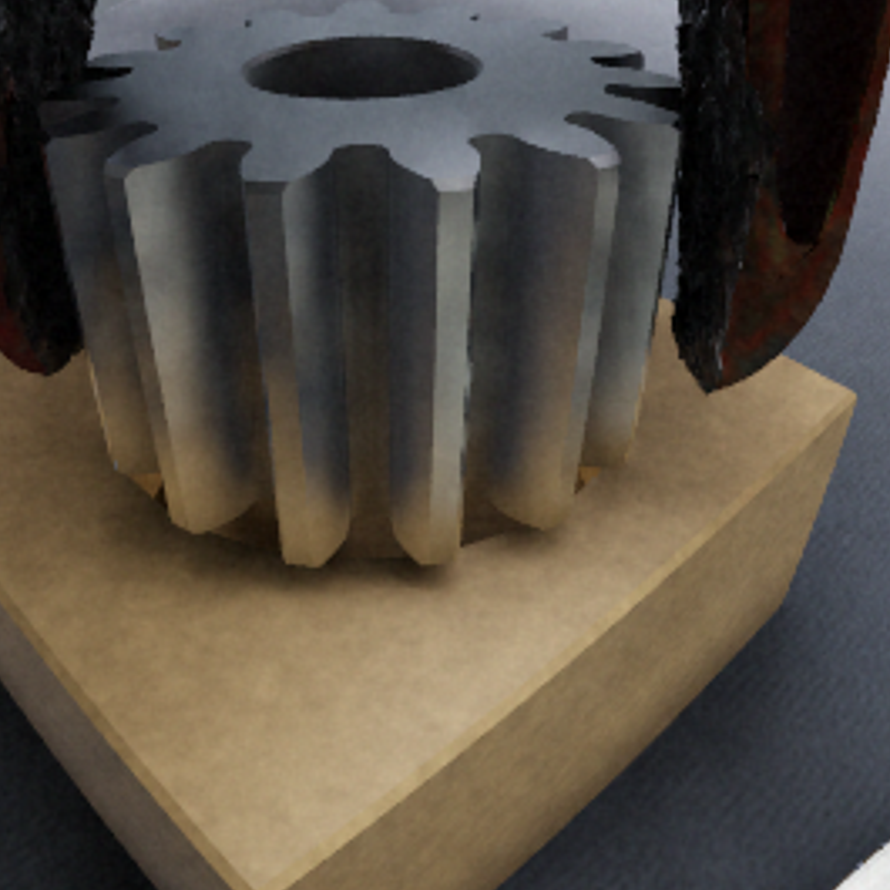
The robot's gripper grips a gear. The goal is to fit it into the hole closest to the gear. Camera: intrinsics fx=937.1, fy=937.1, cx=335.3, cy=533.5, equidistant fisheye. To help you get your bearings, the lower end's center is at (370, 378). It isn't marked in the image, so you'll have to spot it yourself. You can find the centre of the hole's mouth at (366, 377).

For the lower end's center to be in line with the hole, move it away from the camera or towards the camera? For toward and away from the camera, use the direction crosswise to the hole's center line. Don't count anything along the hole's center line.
away
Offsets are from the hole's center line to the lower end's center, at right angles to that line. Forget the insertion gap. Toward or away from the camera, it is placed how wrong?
Too much toward the camera
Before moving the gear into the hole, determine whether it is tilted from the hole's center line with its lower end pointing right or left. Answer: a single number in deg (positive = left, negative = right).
0
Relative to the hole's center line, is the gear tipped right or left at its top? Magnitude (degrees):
0 deg
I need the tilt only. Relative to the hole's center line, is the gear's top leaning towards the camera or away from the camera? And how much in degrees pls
towards, 1 deg
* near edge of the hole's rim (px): (370, 561)
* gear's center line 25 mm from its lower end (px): (361, 68)
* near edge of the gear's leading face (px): (376, 574)
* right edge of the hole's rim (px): (620, 374)
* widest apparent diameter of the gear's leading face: 530 px
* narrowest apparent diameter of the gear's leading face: 315 px
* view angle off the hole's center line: 57 deg
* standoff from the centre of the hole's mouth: 2.1 mm
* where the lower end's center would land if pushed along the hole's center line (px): (370, 399)
